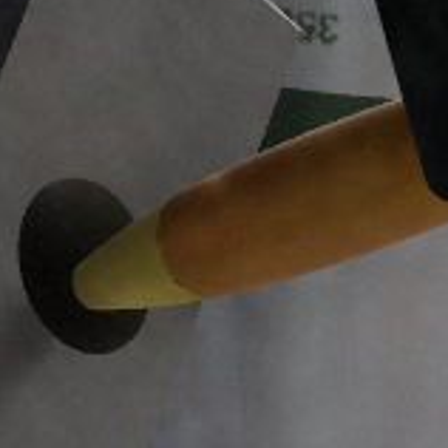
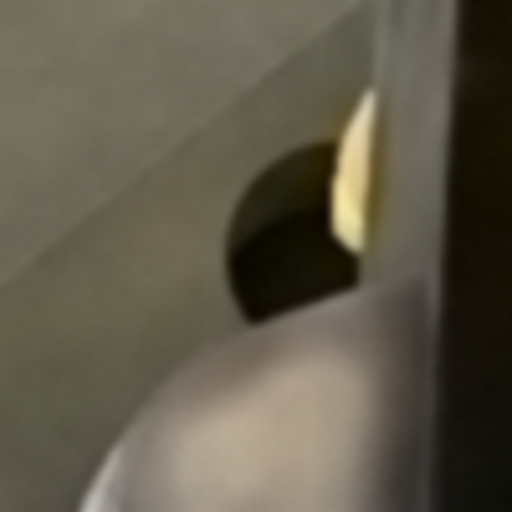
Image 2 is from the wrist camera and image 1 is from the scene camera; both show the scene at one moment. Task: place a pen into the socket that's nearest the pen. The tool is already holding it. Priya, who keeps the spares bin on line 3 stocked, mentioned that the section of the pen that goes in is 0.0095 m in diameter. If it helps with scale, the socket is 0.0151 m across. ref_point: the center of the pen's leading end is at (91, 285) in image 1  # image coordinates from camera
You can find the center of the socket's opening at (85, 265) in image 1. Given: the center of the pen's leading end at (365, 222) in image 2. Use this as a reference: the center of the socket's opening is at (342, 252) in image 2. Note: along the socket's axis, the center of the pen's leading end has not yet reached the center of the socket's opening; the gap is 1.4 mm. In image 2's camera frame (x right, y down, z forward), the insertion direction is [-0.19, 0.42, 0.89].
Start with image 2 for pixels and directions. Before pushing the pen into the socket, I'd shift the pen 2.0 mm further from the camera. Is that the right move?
No. That move goes the wrong way. Swing the pen's tail end 6.7° to the left, pivoting on its leading end. Shift the pen 2.0 mm nearer to the camera. Then guide it straight in.
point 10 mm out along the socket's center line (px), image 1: (167, 241)
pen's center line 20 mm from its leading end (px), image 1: (237, 230)
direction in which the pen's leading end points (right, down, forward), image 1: [-0.59, 0.22, 0.78]
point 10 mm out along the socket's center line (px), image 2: (355, 211)
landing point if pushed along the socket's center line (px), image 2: (363, 227)
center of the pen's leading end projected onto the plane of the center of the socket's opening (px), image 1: (80, 288)
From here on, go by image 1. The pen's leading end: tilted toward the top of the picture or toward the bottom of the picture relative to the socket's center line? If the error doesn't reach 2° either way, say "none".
down
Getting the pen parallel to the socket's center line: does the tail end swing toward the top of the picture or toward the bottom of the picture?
down
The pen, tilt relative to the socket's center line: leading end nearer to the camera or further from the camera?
further
